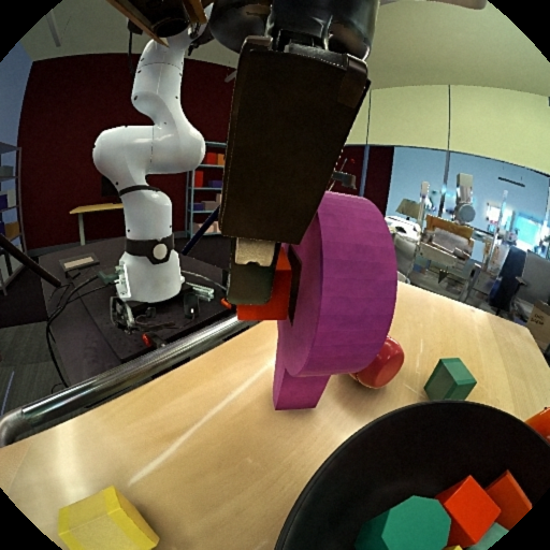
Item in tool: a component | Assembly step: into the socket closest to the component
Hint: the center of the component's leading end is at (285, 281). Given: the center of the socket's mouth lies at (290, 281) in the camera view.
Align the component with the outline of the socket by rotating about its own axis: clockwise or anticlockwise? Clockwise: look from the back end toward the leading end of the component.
anticlockwise
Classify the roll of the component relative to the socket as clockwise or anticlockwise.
clockwise
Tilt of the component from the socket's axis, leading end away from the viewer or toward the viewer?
toward
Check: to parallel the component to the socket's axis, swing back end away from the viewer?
no
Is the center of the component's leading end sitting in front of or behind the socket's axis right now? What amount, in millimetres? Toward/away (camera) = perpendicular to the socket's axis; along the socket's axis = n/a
Unclear from this view: probably between 7.0 mm in front and 6.0 mm behind. A closer look or another angle would help.
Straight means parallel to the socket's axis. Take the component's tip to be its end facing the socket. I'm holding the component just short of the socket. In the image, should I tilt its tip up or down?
Down
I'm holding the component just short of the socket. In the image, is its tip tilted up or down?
Up
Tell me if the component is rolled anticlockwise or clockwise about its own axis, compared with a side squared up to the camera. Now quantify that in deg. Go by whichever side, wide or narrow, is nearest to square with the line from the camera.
clockwise, 30°
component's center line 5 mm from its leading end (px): (277, 281)
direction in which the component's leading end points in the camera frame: [0.99, 0.00, 0.11]
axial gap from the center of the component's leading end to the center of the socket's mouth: 2.5 mm
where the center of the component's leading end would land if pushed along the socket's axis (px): (290, 282)
